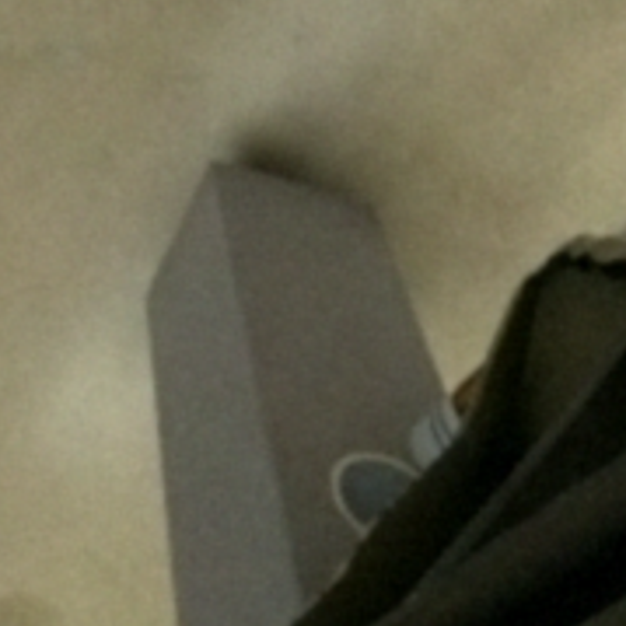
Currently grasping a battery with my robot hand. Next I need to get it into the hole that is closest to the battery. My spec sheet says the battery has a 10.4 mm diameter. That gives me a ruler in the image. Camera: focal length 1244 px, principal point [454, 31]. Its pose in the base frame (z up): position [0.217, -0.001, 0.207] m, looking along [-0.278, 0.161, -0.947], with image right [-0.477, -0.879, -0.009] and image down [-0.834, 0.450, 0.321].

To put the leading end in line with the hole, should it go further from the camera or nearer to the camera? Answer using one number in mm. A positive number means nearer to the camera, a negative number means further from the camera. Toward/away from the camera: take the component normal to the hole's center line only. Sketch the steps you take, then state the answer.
Leading end at [438, 461], hole at [390, 501]
Gap along the axis ≈ 4.7 mm
Pushed straight in, it lands at [422, 488]
Its miss has a component of 29.0 px further from the camera
Scale that way ≈ 4.75 px/mm
Offset = 29.0 / 4.75 = 6.1 mm
Answer: 6.1

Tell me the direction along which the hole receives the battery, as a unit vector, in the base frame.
[-0.57, 0.82, 0.00]

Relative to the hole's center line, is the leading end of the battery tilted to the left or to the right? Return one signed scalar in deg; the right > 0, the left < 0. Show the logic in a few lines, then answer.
Leading end at [438, 461]
10 mm back along its center line: [489, 413]
If it were straight, that would be at [473, 403]
The difference has a component of 18.7 px to the right
At about 7.92 px/mm, that's 18.7 / 7.92 = 2.4 mm
Its rear end leans asin(2.4 / 10) = 14° that way, so its leading end points to the left
Answer: -14

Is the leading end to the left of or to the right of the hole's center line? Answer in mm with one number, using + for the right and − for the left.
2.7
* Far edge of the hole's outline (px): [408, 472]
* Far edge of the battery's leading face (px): [448, 442]
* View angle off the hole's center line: 54 deg
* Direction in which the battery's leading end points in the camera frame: [-0.65, 0.71, 0.27]
